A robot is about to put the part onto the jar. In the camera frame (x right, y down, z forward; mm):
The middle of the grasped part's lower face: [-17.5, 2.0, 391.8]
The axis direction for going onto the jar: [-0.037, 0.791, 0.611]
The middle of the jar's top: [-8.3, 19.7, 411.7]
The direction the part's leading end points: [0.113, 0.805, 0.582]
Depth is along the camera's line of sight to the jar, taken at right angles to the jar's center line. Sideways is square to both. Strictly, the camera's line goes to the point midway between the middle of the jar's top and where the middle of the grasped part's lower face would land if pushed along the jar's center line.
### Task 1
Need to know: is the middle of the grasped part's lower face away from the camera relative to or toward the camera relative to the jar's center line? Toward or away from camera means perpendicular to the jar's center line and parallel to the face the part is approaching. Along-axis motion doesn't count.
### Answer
toward
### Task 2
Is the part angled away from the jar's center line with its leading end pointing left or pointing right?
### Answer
right
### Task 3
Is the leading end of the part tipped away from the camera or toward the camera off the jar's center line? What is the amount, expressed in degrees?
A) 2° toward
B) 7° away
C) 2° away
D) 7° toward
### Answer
A
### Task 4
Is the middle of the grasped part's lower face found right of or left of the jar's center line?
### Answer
left
